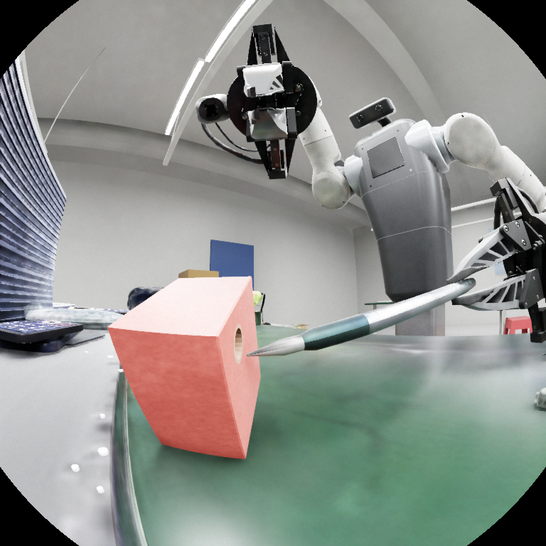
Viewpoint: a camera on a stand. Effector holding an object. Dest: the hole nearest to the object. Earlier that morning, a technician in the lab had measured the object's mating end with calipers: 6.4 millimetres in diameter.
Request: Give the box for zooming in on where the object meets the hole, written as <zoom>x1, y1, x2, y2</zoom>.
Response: <zoom>220, 290, 330, 400</zoom>
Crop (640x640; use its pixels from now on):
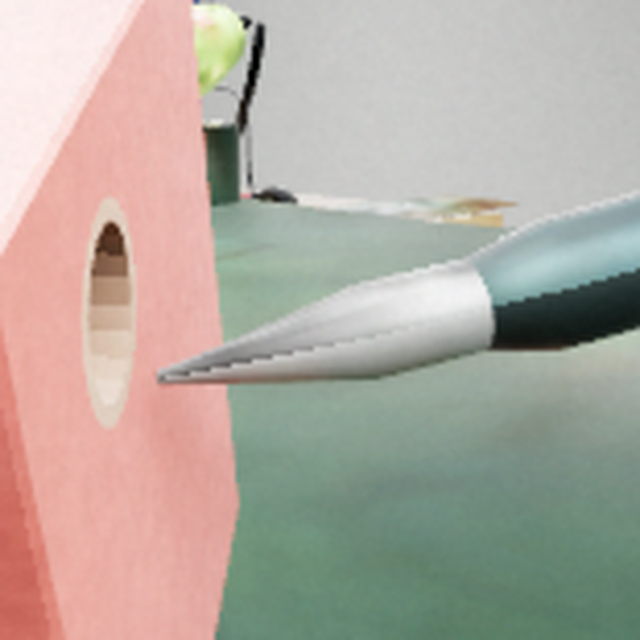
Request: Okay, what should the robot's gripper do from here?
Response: Swing the object's rear end 13° toward the bottom of the picture and 20° to the near side, pivoting on its leading end. Move the object 4 mm toward the top of the picture and 8 mm to the near side. Then guide it straight in.
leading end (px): [156, 378]
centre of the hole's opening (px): [111, 312]
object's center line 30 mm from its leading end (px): [566, 281]
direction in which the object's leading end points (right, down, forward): [-0.94, 0.13, -0.31]
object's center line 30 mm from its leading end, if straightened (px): [622, 372]
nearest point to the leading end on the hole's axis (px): [129, 313]
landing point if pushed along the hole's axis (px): [139, 378]
